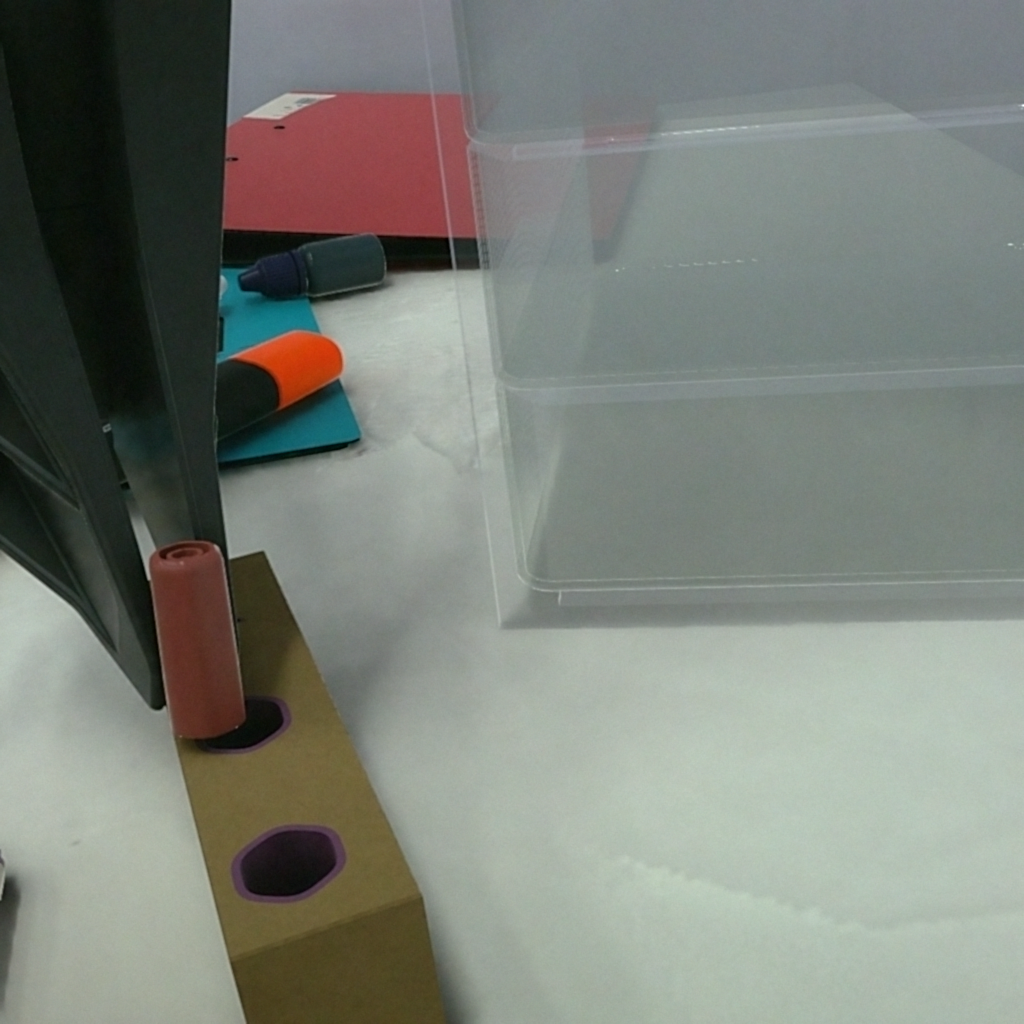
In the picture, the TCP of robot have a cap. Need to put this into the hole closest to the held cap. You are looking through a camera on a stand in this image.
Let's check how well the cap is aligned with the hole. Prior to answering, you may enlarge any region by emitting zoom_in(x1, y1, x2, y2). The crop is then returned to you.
zoom_in(10, 500, 330, 820)
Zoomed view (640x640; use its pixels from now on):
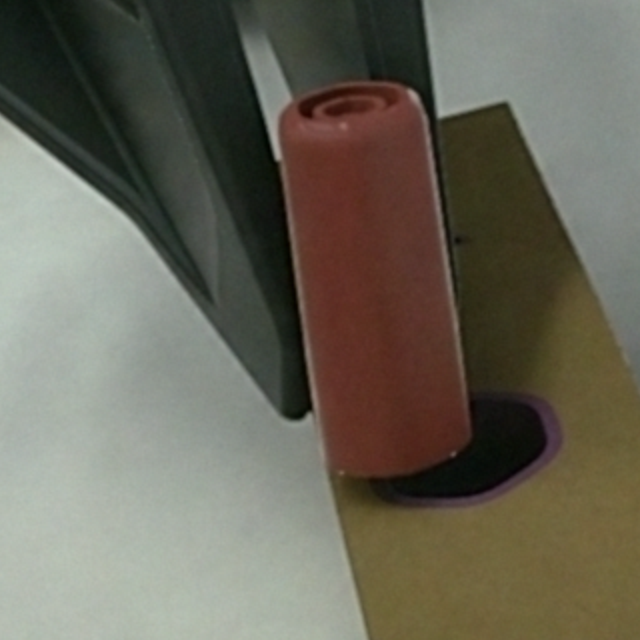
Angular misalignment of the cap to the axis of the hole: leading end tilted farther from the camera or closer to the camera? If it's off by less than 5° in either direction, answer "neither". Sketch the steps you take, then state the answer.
If it were straight, the cap would be seen about 57° from end-on
It's seen about 64° from end-on
Its top leans 64 - 57 = 7° farther from the camera, so its leading end points closer to the camera
So: closer
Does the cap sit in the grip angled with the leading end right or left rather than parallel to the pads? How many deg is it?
1° left
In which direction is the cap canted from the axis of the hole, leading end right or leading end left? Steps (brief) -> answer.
Leading end at [396, 445]
30 mm back along its center line: [349, 108]
If it were straight, that would be at [317, 134]
The difference has a component of 37.3 px right
At about 12.99 px/mm, that's 37.3 / 12.99 = 2.9 mm
Its top leans asin(2.9 / 30) = 6° that way, so its leading end points left
So: left
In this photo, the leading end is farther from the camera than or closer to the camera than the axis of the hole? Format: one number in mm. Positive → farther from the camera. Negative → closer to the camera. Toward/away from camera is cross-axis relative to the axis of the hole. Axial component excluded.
-0.4
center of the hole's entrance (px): [464, 448]
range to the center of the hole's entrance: 23.2 cm
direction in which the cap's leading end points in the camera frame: [0.05, 0.95, 0.31]
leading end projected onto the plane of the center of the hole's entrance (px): [402, 468]
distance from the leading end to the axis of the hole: 5.3 mm
